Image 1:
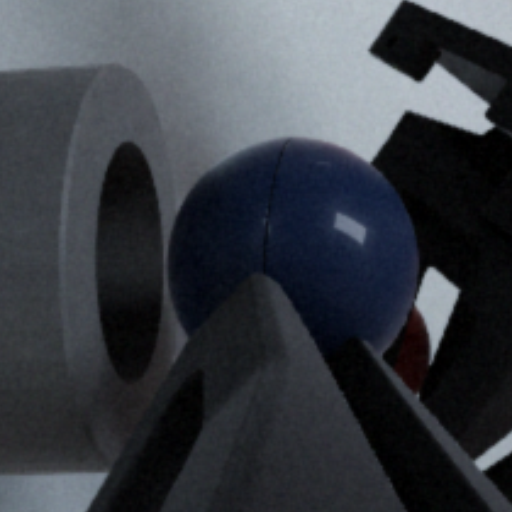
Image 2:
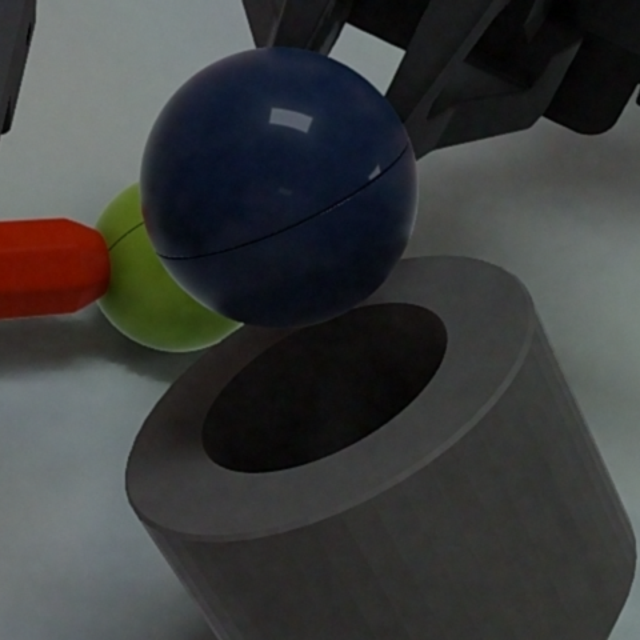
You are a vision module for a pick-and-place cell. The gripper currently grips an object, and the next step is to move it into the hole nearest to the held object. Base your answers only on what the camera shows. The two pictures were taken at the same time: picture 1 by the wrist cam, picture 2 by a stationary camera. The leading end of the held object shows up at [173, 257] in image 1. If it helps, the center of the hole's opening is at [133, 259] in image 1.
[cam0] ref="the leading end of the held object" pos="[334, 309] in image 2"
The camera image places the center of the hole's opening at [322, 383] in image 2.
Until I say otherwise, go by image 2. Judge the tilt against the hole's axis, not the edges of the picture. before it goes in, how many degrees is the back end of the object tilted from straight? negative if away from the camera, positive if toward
-6°

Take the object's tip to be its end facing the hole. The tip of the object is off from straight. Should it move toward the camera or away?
away

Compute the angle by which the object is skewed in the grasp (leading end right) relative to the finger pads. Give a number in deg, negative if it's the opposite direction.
45

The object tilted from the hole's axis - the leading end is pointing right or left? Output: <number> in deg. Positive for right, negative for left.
-3

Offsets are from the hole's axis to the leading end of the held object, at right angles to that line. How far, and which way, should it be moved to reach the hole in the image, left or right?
5.9 mm left

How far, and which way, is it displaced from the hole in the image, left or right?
5.9 mm right

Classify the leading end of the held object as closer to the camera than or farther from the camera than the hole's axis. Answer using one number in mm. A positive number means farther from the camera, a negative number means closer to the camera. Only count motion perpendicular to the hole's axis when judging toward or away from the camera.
2.2

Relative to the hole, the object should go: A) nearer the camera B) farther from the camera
A

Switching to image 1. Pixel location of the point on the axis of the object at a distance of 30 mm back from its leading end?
[383, 265]

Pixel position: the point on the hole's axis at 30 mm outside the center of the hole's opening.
[333, 250]

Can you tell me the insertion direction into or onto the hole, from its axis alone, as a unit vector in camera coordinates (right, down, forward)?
[-0.99, 0.06, 0.08]

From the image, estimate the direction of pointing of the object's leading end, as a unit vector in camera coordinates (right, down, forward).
[-0.98, 0.00, 0.18]

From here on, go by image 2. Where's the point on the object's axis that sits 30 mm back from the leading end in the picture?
[237, 97]

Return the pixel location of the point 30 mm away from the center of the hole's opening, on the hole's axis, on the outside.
[217, 191]

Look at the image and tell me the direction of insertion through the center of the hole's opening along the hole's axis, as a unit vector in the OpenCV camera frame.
[0.40, 0.76, 0.51]

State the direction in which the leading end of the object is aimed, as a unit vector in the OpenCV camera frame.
[0.37, 0.83, 0.41]

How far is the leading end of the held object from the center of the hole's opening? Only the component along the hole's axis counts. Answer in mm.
7.7 mm

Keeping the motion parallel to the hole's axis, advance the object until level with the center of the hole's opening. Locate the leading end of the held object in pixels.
[358, 355]

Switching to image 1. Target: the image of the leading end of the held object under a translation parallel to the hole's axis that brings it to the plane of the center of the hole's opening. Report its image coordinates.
[121, 260]
